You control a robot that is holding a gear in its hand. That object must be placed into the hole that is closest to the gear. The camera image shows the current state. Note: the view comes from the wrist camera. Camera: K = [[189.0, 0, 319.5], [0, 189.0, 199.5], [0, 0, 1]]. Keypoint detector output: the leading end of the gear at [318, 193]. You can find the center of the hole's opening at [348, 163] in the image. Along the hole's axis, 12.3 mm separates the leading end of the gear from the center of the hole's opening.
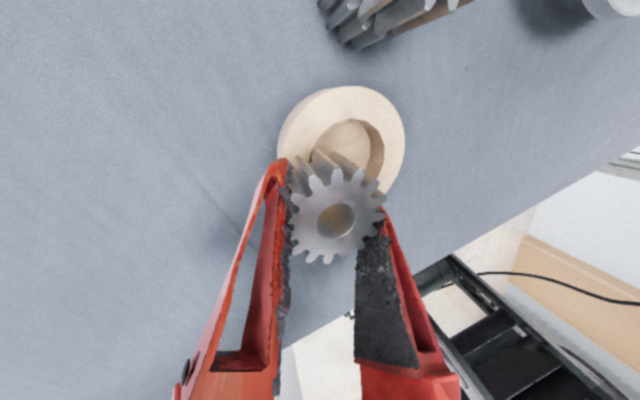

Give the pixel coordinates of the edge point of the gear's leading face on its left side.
[273, 198]
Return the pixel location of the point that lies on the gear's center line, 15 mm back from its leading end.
[328, 208]
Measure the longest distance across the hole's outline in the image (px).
85 px
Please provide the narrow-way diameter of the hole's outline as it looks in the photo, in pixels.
71 px
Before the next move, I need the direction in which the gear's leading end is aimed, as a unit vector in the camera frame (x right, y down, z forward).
[-0.28, -0.46, 0.84]
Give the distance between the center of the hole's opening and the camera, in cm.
10.6 cm
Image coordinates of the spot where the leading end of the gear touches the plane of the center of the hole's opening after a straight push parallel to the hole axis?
[311, 183]
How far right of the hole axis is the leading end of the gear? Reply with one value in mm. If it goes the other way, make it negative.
-21
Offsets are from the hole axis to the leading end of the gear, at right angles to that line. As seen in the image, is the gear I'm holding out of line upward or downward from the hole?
downward
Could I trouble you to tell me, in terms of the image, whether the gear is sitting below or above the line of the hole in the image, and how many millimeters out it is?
Below, 9 mm
